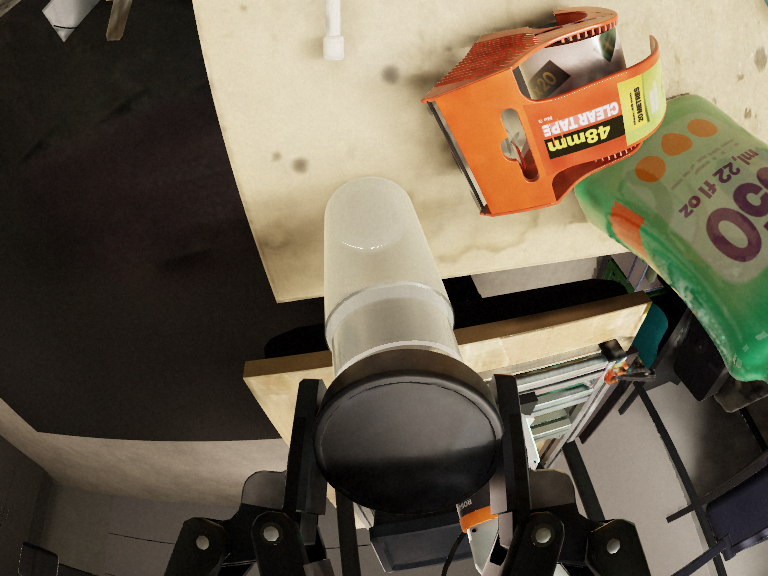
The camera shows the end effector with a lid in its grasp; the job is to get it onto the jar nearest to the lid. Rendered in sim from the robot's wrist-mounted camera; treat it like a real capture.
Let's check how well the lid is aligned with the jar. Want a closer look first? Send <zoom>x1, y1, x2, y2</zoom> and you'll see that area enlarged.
<zoom>350, 250, 590, 490</zoom>
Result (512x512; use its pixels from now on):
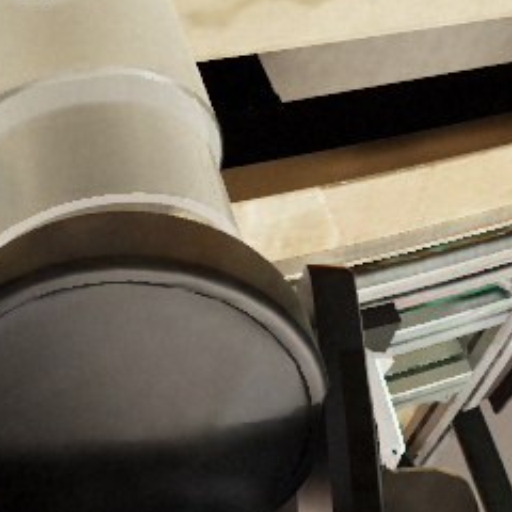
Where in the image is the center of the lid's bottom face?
(124, 380)
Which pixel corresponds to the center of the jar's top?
(107, 283)
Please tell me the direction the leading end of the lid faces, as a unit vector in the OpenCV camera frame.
[0.06, -0.27, 0.96]
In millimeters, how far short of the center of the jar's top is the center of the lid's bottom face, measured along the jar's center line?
16 mm
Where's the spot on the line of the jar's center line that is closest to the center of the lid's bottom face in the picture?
(125, 381)
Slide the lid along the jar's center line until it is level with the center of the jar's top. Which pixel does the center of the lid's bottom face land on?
(105, 282)
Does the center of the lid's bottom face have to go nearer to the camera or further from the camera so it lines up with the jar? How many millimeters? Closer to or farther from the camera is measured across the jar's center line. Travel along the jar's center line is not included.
Further, 1 mm
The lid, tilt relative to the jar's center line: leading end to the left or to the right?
Right
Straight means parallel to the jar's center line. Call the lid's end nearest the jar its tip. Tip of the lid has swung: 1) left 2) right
2
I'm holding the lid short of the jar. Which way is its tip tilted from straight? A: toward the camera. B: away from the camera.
B
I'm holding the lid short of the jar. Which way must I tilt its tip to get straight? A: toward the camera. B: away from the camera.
A
